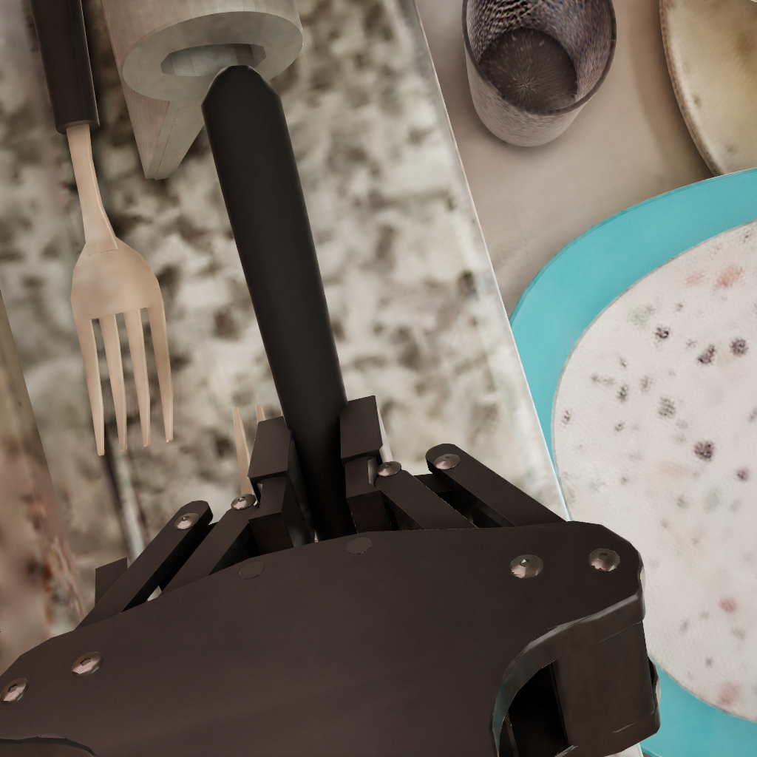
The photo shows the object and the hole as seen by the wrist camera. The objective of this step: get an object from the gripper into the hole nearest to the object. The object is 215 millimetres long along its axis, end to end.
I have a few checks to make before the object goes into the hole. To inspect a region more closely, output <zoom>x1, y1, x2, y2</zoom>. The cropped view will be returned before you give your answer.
<zoom>80, 0, 420, 340</zoom>
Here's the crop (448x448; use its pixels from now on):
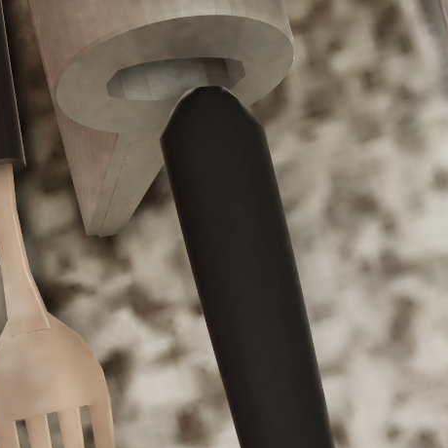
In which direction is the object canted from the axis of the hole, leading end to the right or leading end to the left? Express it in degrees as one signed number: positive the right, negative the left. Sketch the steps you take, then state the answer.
Leading end at (203, 98)
50 mm back along its center line: (280, 411)
If it were straight, that would be at (286, 411)
The difference has a component of 6.0 px to the left
At about 6.65 px/mm, that's 6.0 / 6.65 = 0.9 mm
Its tail end leans asin(0.9 / 50) = 1° that way, so its leading end points to the right
Answer: 1
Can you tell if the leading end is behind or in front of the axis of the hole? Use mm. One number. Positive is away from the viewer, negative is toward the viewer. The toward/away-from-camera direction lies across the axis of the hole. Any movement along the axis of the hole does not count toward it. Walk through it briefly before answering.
Leading end at (203, 98), hole at (177, 79)
Gap along the axis ≈ 1.8 mm
Pushed straight in, it lands at (200, 87)
Its miss has a component of 12.7 px away from the viewer
Scale that way ≈ 2.96 px/mm
Offset = 12.7 / 2.96 = 4.3 mm
Answer: 4.3
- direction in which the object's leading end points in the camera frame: [-0.24, -0.97, 0.07]
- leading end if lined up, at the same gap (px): (180, 91)
